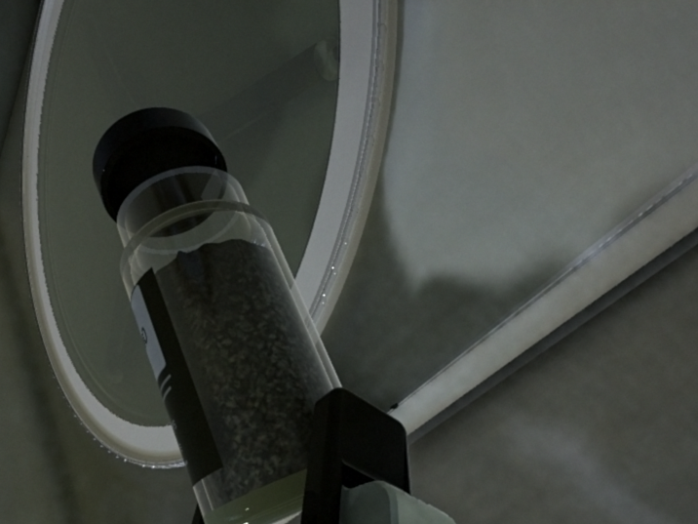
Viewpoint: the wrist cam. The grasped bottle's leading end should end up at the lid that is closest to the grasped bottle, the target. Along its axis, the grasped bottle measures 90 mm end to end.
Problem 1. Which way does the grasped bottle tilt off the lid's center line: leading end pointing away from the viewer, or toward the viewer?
toward

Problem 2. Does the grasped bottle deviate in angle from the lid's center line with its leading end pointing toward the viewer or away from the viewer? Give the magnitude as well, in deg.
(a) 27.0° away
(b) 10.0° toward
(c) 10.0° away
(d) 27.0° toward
b

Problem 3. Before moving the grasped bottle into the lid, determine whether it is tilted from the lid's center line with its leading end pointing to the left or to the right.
right

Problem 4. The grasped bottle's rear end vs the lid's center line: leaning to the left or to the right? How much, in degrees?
4.2° left

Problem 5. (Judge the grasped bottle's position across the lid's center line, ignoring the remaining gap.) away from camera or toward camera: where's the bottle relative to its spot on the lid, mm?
toward camera, 16.6 mm

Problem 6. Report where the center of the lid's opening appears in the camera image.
(167, 188)

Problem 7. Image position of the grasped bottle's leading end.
(183, 214)

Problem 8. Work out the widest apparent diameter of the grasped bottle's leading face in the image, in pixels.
130

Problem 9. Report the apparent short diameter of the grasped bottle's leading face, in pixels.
83

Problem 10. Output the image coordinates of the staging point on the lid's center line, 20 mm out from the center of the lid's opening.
(186, 227)

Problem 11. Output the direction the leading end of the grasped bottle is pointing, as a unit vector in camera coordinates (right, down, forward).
[-0.38, -0.89, 0.25]

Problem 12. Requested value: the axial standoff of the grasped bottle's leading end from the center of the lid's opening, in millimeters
31.7

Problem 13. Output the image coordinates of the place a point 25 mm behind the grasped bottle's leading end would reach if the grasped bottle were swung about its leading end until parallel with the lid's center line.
(213, 276)

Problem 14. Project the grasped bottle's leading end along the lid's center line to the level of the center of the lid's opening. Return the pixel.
(150, 147)

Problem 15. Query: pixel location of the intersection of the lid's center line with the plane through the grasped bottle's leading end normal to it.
(199, 251)
